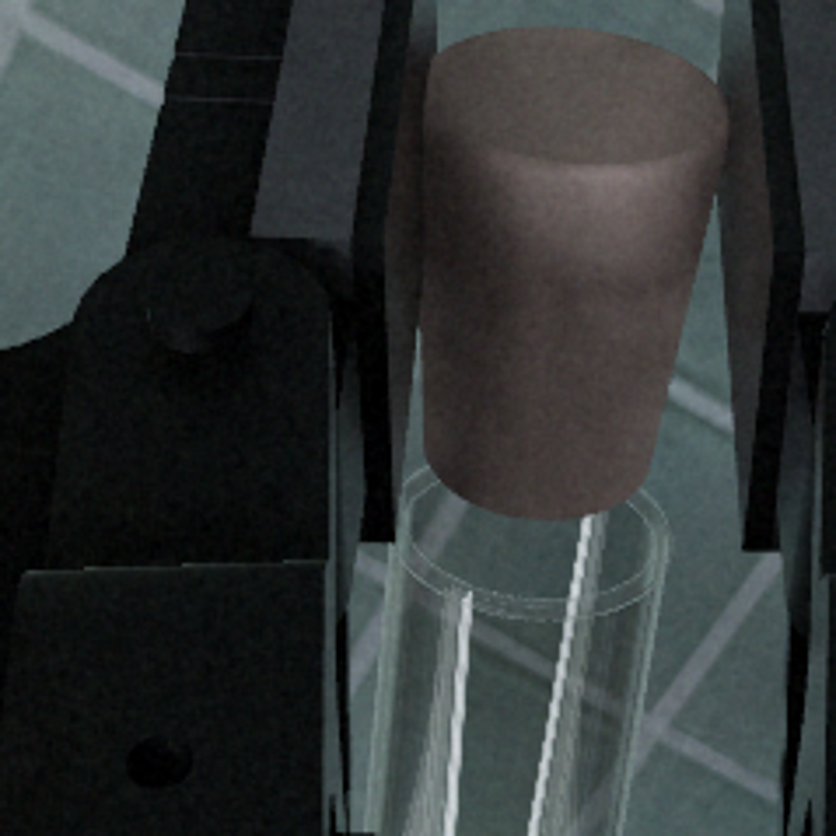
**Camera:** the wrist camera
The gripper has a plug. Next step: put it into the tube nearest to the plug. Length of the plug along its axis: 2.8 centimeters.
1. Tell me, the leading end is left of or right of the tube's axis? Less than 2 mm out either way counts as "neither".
neither

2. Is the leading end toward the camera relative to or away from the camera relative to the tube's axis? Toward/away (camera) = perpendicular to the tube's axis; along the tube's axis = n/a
away

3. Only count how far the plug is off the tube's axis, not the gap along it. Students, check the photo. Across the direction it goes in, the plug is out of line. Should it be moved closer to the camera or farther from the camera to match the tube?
Closer

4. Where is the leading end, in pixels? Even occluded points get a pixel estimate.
(536, 456)

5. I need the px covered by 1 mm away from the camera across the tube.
8.2

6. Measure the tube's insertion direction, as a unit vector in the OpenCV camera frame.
[-0.12, 0.84, 0.52]

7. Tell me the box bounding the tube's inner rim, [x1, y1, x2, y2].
[407, 455, 654, 595]

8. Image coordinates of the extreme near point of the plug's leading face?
(528, 525)

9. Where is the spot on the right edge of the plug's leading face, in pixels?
(650, 469)

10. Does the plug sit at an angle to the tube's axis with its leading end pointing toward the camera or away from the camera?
away

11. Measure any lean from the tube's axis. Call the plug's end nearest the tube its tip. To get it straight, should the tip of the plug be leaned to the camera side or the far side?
Lean it 3° to the camera side.

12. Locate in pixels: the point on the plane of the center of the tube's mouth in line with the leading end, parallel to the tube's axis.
(530, 508)

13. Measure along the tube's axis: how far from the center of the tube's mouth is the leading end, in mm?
4.3 mm

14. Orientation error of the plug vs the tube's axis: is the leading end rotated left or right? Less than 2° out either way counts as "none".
none

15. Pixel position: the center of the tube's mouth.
(531, 523)

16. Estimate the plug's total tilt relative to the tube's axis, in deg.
3°
